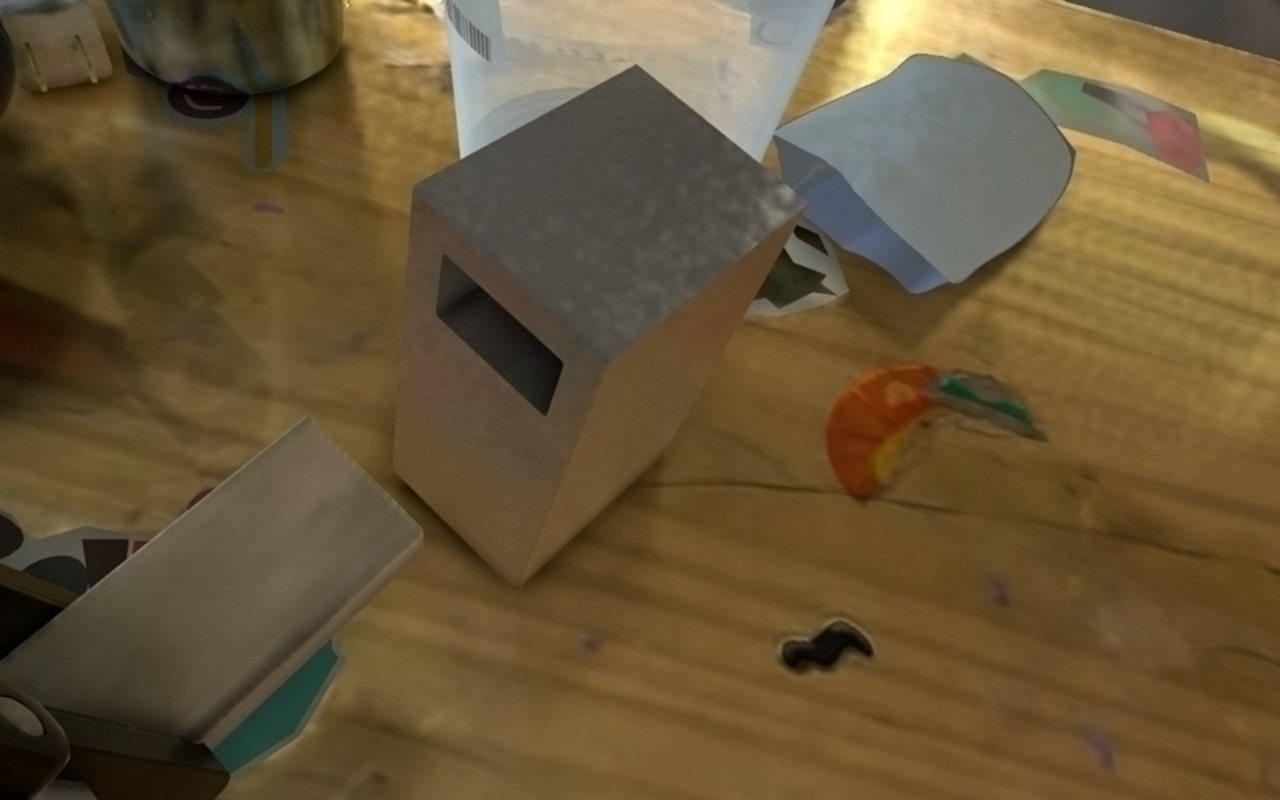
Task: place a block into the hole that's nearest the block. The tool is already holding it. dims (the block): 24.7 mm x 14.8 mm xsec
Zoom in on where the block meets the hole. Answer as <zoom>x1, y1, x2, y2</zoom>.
<zoom>0, 10, 790, 800</zoom>
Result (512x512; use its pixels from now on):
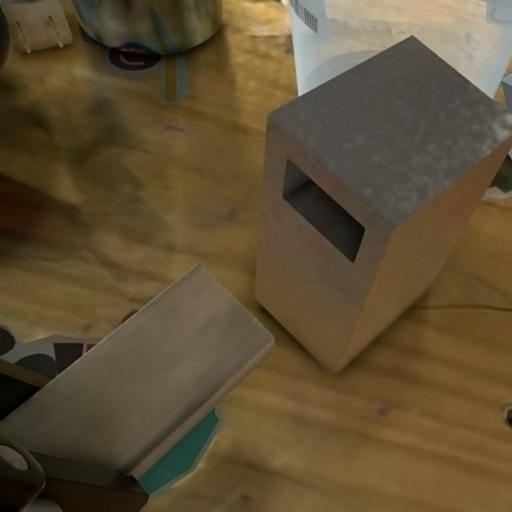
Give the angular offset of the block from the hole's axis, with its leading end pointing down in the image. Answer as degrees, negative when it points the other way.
-5
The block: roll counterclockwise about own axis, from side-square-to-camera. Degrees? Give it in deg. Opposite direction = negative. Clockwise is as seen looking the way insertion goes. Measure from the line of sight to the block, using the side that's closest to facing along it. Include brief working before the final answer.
Across its leading end, its midline runs from [202, 271] to [275, 344]
Square to the camera, that would run from [202, 268] to [274, 345]
So it's rolled about 14° counterclockwise
Answer: 14
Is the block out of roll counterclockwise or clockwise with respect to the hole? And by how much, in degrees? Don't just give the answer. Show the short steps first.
Across its leading end, its midline runs from [202, 271] to [275, 344]
Matched to the hole, that would run from [203, 273] to [275, 342]
So it's rolled about 6° clockwise
Answer: Clockwise, 6 degrees
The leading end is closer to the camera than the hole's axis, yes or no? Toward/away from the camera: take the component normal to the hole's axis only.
No
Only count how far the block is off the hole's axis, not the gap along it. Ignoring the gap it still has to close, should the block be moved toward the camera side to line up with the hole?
Yes
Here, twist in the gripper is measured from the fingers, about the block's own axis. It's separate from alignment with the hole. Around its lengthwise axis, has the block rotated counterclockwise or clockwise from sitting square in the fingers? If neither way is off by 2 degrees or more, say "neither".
Clockwise
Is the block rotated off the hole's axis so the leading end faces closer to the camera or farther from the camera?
Closer
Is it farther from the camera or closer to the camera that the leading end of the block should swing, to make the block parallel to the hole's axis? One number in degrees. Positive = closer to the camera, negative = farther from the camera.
-8
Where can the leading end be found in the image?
[238, 307]
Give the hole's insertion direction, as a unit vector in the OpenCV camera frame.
[0.64, -0.55, 0.54]
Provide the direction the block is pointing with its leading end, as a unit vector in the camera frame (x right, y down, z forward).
[0.65, -0.64, 0.41]
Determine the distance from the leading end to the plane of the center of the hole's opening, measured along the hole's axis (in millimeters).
25.7 mm
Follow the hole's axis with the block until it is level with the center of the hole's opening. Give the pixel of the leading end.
[317, 248]
